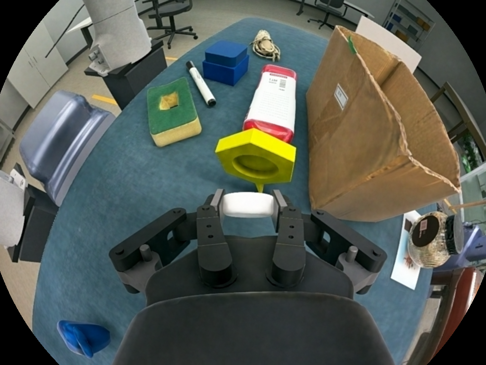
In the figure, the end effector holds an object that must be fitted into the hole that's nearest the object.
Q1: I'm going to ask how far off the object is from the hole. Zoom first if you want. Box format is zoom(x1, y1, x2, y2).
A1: zoom(210, 120, 320, 230)
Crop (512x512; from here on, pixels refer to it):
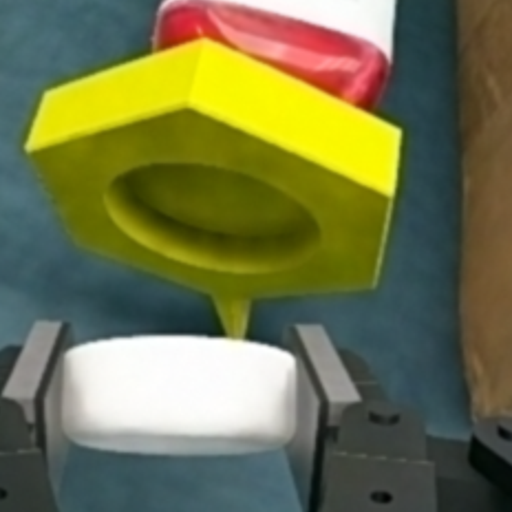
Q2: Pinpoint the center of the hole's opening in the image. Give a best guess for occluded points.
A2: (211, 223)
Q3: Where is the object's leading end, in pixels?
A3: (179, 362)
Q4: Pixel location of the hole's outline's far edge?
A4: (201, 267)
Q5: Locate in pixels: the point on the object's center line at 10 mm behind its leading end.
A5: (178, 418)
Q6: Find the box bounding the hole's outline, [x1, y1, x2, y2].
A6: [104, 162, 321, 273]
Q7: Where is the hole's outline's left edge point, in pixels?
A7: (104, 199)
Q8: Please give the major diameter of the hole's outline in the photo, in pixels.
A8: 221
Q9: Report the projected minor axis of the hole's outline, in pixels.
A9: 101
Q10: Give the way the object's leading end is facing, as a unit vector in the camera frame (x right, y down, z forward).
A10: [0.03, -0.96, 0.28]
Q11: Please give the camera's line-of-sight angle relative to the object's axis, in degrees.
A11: 79
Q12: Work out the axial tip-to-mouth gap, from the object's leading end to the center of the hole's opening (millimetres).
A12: 28.1
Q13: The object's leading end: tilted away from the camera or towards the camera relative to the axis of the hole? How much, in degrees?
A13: 5° towards
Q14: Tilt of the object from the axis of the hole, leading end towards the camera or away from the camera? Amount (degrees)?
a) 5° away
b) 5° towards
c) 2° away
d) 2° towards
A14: b
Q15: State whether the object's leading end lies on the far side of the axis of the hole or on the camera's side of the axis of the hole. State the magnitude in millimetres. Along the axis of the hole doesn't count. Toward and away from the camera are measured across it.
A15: 0.1 mm to the far side
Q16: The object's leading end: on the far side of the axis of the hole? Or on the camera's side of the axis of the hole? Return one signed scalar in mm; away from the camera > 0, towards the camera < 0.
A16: 0.1
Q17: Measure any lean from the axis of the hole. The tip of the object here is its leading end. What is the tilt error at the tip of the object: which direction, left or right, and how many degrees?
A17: Left, 12°
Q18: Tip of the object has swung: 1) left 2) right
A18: 1
